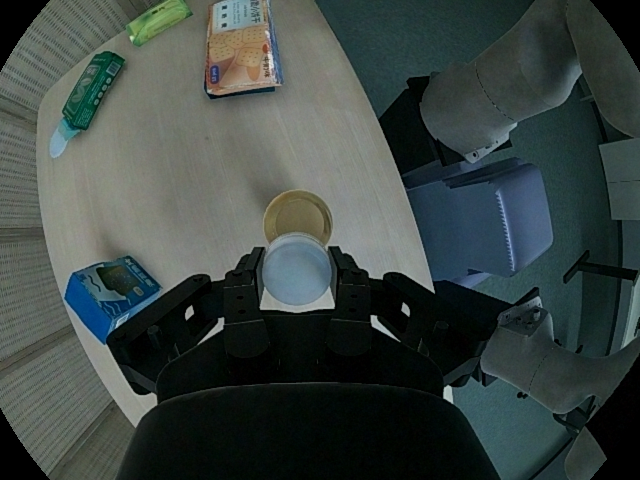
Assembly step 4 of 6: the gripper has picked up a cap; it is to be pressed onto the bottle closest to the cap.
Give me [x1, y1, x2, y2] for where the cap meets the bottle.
[180, 150, 390, 360]
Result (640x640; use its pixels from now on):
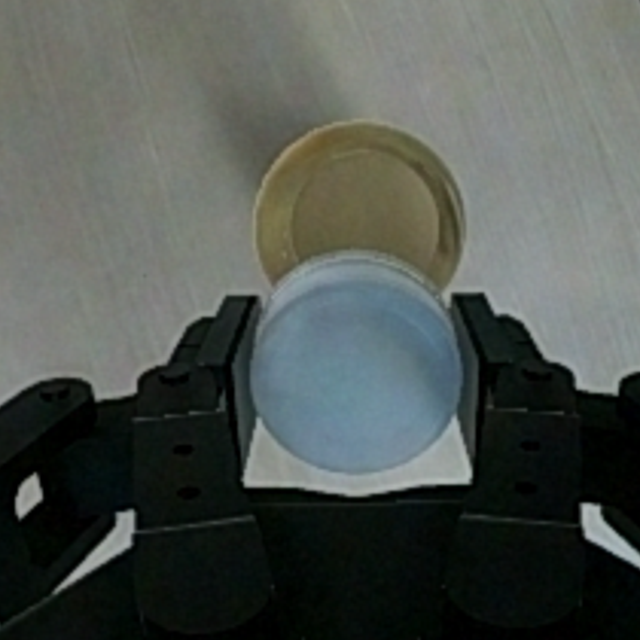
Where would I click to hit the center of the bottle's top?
(365, 227)
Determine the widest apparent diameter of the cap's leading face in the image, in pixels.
198 px
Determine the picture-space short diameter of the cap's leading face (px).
182 px
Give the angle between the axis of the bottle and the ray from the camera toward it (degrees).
2.0°
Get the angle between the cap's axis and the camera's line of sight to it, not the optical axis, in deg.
22.9°
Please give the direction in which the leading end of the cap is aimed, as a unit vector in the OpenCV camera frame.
[-0.10, -0.30, 0.95]
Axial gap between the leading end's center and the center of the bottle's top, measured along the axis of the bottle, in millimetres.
Hard to tell from nearly end-on: roughly 16 to 35 mm. A side view would help.
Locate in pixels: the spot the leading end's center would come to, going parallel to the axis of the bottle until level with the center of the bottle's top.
(353, 329)
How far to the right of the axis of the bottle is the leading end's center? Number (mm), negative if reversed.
-3.0
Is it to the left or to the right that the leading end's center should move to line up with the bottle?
right
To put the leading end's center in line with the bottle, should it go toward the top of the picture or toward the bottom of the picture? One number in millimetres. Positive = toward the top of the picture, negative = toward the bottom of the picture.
24.2
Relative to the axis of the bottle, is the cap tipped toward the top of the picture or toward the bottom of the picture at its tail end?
down
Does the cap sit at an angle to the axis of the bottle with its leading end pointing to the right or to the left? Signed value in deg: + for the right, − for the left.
0.9
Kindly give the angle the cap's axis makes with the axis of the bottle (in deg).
14.1°
